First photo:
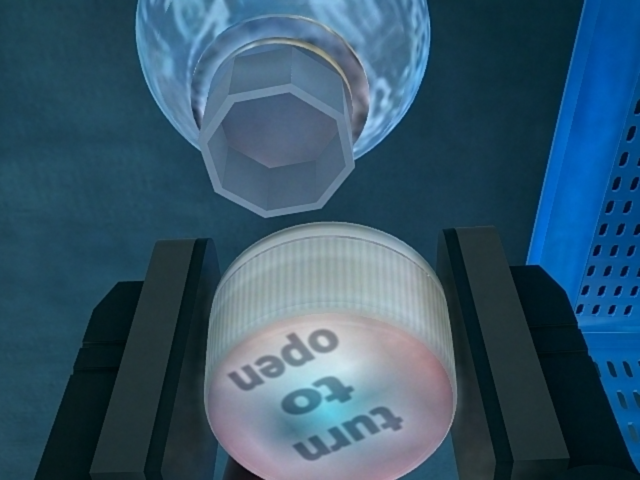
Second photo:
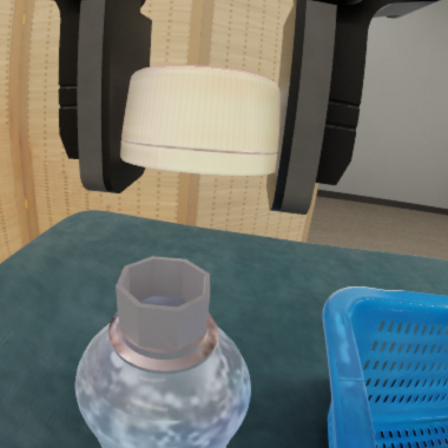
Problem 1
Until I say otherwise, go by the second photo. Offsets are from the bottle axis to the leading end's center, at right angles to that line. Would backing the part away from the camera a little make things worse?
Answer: No
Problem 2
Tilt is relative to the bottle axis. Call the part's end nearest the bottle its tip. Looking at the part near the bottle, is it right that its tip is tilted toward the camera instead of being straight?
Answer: Yes
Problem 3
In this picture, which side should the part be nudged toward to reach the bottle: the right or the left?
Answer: It should be nudged toward the left.
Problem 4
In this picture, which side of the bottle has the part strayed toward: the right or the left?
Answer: It has strayed toward the right.
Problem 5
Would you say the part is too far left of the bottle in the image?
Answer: No
